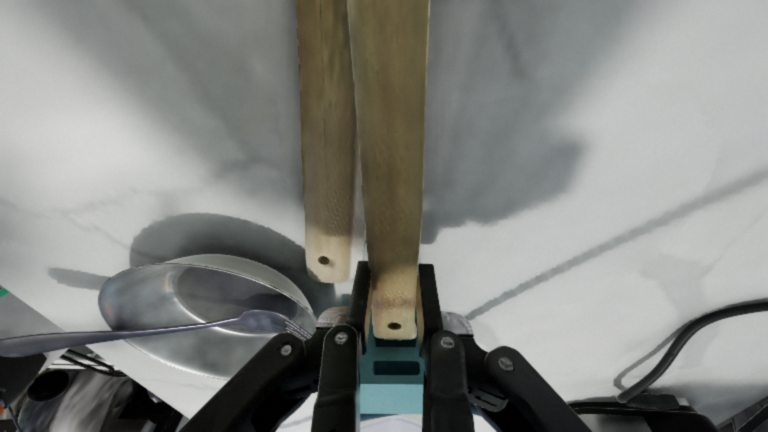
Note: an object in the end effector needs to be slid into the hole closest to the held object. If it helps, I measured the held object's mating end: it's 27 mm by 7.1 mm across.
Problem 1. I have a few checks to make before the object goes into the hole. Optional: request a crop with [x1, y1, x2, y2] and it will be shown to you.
[310, 200, 460, 350]
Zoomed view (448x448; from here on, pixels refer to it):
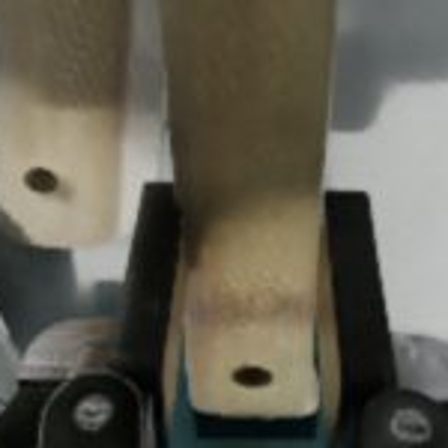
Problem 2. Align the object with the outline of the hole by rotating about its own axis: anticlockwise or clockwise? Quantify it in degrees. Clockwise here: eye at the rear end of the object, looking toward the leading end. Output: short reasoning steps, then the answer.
Across its leading end, its midline runs from (212, 404) to (297, 407)
Matched to the hole, that would run from (212, 405) to (297, 406)
So it's rolled about 2° clockwise
Answer: 2° anticlockwise
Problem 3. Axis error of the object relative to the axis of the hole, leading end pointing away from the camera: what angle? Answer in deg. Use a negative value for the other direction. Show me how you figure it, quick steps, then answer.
If it were straight, the object would be seen about 30° from end-on
It's seen about 26° from end-on
Its rear end leans 30 - 26 = 4° nearer to the camera, so its leading end points further from the camera
Answer: 4
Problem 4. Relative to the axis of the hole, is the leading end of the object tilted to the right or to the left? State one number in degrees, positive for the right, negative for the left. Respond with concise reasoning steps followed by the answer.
Leading end at (255, 406)
50 mm back along its center line: (254, 270)
If it were straight, that would be at (255, 254)
The difference has a component of 0.9 px to the left
At about 5.65 px/mm, that's 0.9 / 5.65 = 0.2 mm
Its rear end leans asin(0.2 / 50) = 0° that way
Answer: 0
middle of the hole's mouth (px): (256, 420)
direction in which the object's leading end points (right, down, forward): [0.03, 0.76, 0.65]
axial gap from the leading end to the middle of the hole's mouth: 3.0 mm
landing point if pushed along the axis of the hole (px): (255, 413)
